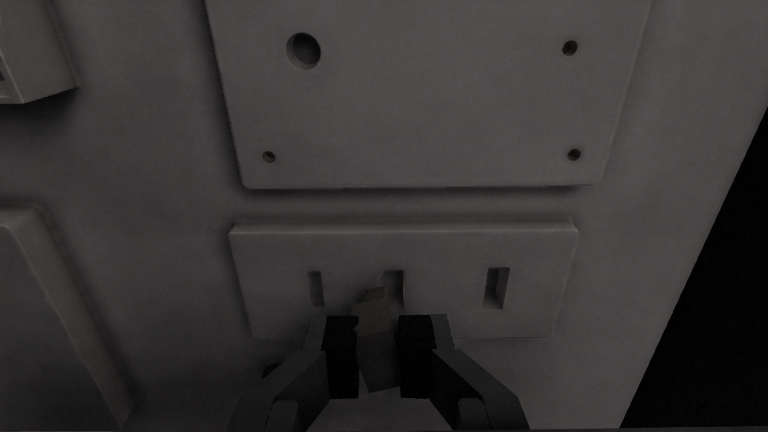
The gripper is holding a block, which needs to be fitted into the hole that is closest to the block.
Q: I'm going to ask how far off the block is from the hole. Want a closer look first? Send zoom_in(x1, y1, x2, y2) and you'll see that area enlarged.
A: zoom_in(310, 230, 500, 420)
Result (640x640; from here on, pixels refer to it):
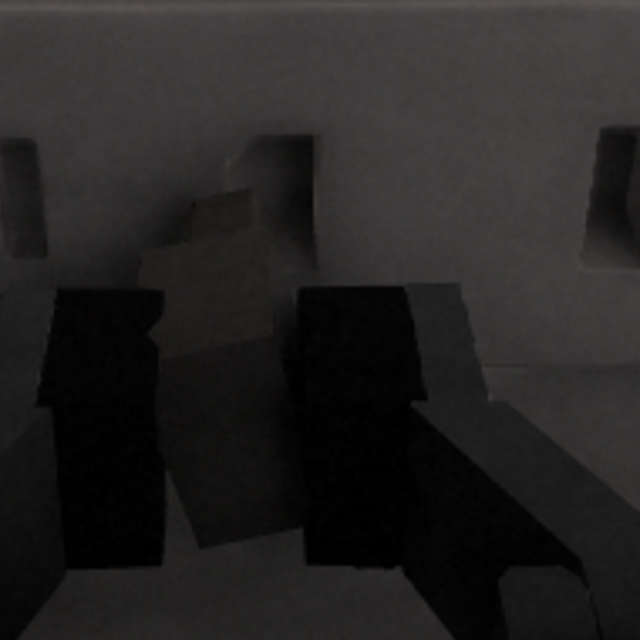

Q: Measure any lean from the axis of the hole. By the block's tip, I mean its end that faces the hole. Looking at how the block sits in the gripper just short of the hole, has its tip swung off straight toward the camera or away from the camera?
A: Its tip has swung 6° away from the camera.

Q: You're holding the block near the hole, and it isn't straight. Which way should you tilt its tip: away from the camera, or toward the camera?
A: toward
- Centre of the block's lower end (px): (234, 261)
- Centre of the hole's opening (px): (272, 205)
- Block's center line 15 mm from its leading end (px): (234, 360)
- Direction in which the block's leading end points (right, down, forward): [-0.01, -0.40, 0.92]
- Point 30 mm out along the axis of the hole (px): (278, 431)
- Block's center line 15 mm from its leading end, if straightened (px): (233, 373)
